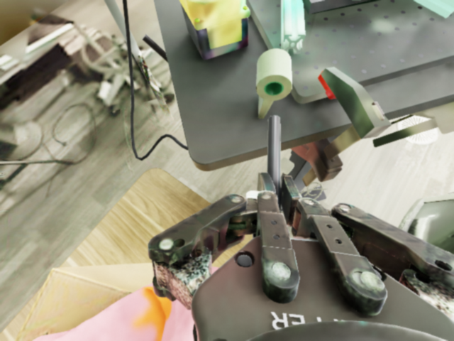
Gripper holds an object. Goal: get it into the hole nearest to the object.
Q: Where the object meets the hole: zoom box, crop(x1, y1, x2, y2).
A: crop(220, 80, 330, 190)
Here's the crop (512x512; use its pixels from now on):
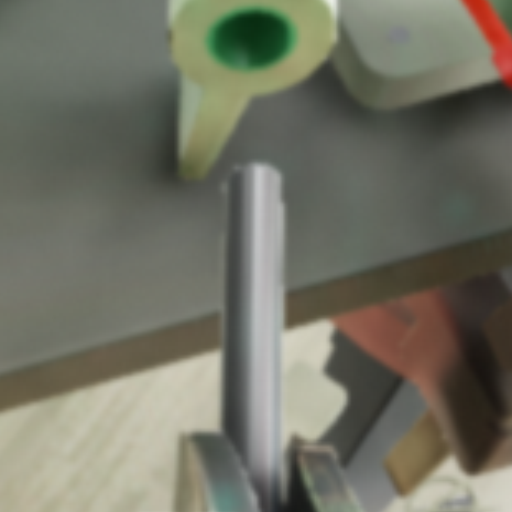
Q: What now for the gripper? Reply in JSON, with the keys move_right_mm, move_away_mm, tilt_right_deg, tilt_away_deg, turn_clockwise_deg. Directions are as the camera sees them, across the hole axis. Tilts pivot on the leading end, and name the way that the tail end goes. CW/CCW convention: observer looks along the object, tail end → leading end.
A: {"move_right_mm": -0.2, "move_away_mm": 0.4, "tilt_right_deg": 0, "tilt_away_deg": 1, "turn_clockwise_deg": 0}
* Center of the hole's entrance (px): (251, 40)
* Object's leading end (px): (252, 177)
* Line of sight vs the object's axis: 53°
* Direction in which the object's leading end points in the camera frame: [0.09, -0.91, 0.39]
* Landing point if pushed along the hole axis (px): (252, 38)
